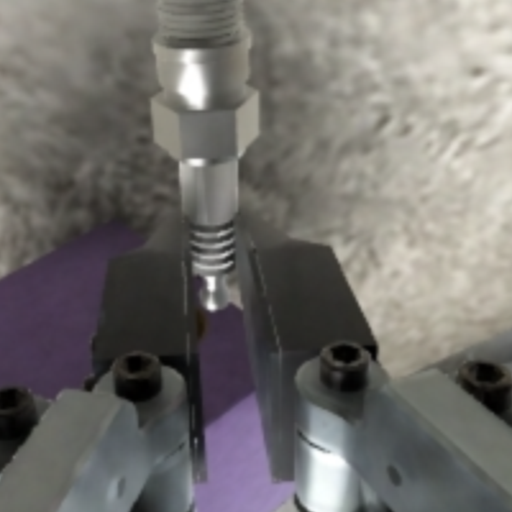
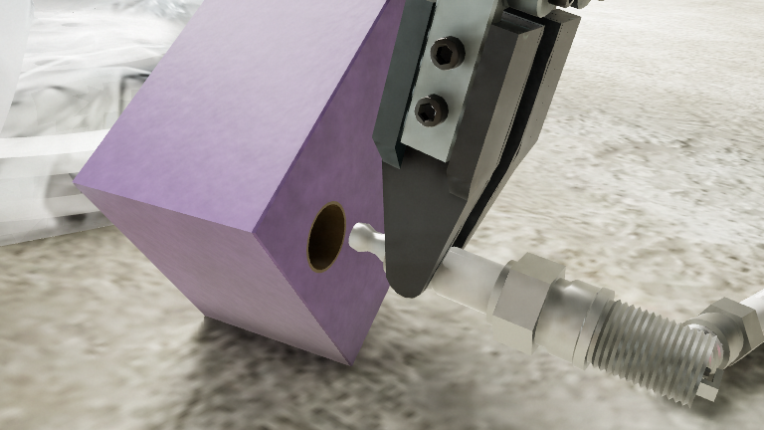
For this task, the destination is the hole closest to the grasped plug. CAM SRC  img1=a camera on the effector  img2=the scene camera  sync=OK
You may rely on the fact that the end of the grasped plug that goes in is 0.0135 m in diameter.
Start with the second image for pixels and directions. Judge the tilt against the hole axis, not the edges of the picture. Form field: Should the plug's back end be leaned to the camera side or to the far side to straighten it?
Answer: The back end should be leaned 2° to the camera side.
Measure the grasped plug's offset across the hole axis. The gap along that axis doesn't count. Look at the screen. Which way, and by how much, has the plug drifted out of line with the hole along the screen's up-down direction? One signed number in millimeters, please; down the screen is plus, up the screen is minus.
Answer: -2 mm
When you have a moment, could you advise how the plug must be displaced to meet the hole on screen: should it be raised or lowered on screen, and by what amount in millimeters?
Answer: Lowered, 2 mm
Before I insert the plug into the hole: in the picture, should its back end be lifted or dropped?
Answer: Lifted
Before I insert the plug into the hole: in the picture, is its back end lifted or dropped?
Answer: Dropped
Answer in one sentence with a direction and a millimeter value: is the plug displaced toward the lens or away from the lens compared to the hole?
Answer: It is displaced 13 mm toward the lens.
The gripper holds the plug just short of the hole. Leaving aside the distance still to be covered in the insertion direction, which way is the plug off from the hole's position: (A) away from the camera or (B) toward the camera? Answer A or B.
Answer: B
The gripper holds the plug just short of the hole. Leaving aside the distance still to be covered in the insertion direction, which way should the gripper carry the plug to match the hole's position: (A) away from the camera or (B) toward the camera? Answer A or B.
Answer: A
